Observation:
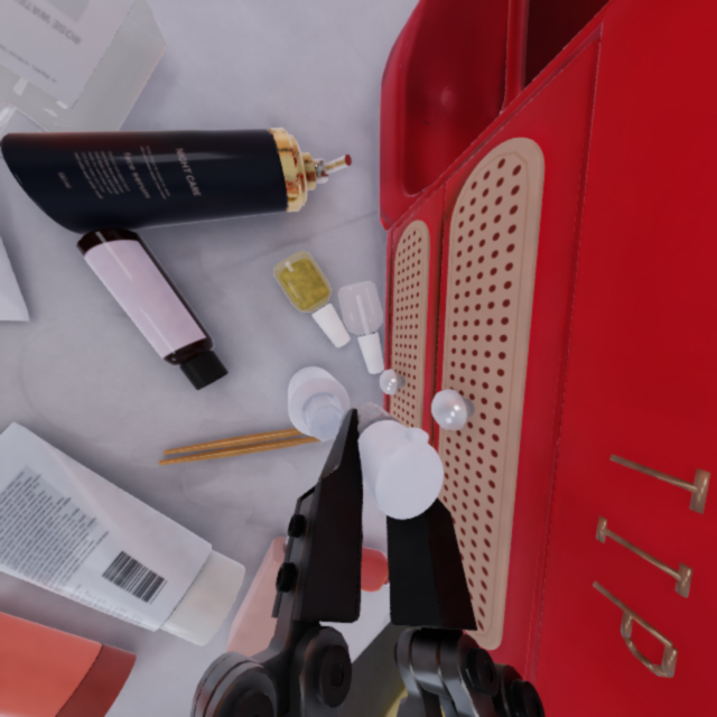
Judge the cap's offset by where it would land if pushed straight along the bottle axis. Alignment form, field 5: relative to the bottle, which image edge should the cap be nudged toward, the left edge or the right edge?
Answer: Left edge
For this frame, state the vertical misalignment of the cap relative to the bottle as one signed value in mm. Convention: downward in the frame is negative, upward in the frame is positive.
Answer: +1.4 mm
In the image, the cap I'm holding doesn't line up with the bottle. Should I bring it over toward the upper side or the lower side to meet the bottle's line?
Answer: lower
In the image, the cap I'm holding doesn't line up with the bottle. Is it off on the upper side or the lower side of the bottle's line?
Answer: upper
